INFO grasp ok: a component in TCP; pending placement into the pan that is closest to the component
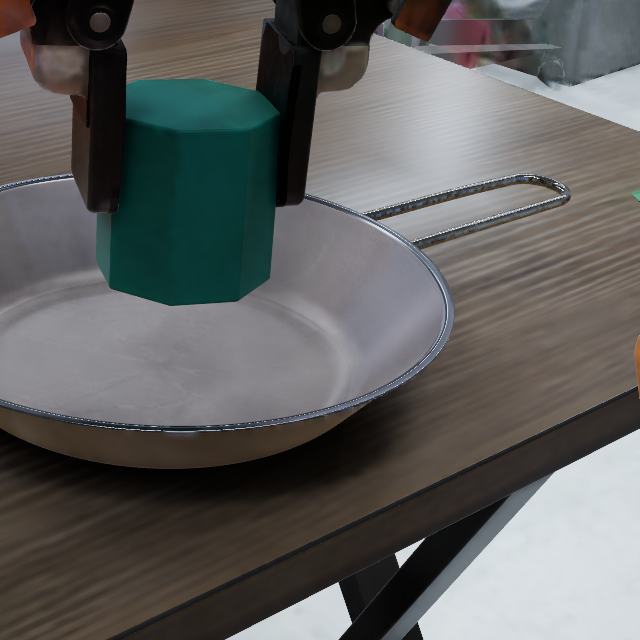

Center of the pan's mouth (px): (165, 280)
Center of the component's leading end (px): (182, 271)
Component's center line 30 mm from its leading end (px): (189, 146)
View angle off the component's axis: 67 degrees
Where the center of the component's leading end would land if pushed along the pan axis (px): (181, 296)
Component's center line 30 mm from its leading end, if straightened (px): (188, 147)
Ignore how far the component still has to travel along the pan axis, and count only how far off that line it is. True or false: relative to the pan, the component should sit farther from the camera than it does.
True
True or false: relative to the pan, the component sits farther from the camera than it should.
False
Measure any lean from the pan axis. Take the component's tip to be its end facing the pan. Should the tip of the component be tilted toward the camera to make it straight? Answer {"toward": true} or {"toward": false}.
{"toward": false}
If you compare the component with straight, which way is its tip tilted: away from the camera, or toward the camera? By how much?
Toward the camera, 2 degrees
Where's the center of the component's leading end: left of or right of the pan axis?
Right
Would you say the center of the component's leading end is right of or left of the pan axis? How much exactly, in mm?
Right, 4.0 mm
